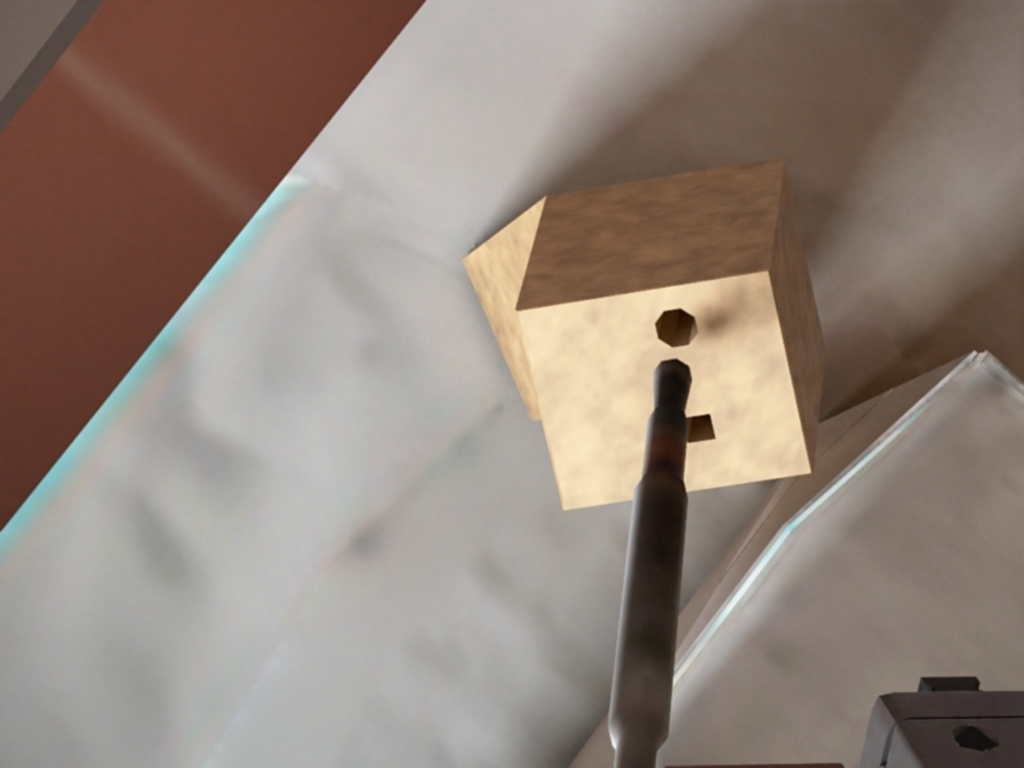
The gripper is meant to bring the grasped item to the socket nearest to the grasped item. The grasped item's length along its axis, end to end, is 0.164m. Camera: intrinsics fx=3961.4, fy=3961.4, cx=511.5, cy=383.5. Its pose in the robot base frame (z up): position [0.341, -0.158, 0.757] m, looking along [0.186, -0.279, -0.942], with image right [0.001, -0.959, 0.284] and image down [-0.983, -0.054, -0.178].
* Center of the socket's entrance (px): [676, 327]
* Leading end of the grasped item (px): [672, 373]
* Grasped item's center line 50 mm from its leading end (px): [660, 502]
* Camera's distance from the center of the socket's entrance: 70.1 cm
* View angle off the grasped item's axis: 25°
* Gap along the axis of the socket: 1.3 cm
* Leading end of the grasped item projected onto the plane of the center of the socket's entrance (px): [678, 343]
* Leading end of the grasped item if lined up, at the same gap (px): [671, 357]
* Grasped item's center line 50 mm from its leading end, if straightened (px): [649, 502]

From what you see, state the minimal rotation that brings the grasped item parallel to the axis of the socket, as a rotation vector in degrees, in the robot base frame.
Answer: [-2, 0, -1]

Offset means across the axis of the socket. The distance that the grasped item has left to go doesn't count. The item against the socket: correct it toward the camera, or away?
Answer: toward the camera

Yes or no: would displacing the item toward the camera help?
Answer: Yes

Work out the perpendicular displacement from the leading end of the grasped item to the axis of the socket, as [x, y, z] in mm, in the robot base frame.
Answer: [2.5, 0.9, 1.6]

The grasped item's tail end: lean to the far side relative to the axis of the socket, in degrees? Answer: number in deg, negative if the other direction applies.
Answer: 0

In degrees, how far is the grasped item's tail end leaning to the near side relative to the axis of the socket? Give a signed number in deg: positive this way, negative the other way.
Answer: 0

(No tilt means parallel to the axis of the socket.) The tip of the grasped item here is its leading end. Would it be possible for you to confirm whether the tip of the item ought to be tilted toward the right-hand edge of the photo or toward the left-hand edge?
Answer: It ought to be tilted toward the right-hand edge.

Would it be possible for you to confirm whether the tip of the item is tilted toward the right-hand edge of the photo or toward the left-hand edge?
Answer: It is tilted toward the left-hand edge.
